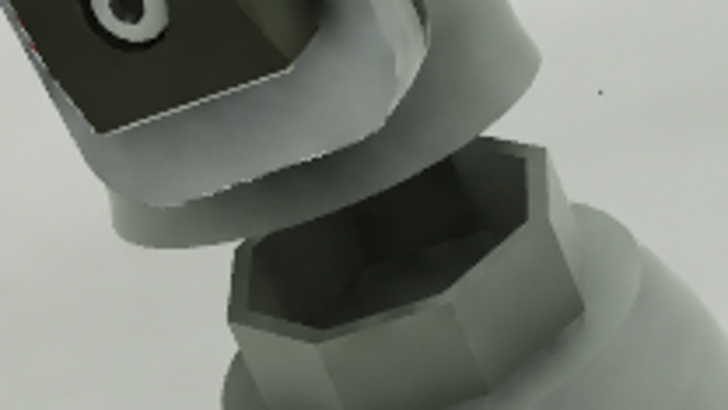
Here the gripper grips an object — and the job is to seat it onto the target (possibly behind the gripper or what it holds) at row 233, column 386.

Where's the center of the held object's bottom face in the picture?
(322, 136)
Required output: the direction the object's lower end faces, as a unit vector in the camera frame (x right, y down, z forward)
[0.40, 0.83, 0.38]
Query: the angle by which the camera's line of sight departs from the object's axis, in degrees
72°
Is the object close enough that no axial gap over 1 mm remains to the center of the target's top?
no
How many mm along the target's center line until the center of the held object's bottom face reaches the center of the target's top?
8.1 mm
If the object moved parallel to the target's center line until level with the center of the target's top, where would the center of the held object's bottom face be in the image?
(365, 235)
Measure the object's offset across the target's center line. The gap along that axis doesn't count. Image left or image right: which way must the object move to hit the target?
Image right
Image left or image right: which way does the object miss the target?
Image left
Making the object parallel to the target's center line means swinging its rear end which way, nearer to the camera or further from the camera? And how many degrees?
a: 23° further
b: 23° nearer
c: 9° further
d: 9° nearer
d
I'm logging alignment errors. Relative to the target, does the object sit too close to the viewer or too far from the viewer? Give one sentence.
It sits too far from the viewer.
